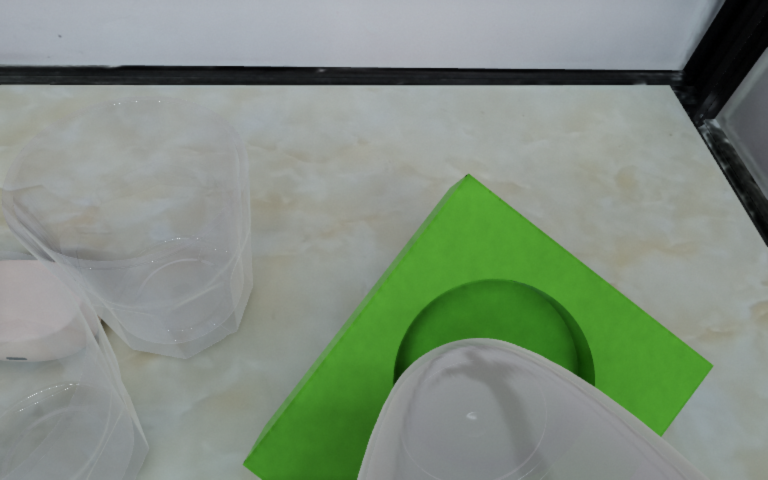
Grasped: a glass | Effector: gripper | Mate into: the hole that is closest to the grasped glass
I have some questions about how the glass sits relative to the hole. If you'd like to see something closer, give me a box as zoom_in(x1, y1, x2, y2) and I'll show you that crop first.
zoom_in(290, 20, 750, 480)
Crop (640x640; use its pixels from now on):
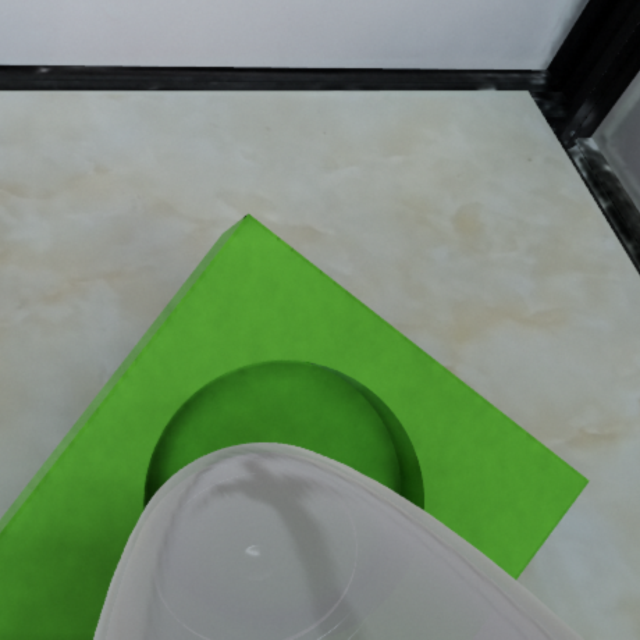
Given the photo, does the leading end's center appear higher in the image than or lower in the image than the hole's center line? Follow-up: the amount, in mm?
lower, 8.2 mm
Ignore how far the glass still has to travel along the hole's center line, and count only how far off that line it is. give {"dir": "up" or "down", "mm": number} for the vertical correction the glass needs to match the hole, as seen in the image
{"dir": "up", "mm": 8.2}
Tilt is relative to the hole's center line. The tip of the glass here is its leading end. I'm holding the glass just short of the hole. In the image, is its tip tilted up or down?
Up
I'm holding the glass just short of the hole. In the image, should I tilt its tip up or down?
Down
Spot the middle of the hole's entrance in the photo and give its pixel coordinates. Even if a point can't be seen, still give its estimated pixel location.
[284, 501]
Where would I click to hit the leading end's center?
[254, 555]
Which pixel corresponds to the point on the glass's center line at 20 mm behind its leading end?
[279, 624]
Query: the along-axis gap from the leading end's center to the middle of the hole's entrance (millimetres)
8.8 mm
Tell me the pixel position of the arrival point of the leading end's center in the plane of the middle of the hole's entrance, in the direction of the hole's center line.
[246, 543]
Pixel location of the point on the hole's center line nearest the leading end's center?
[295, 512]
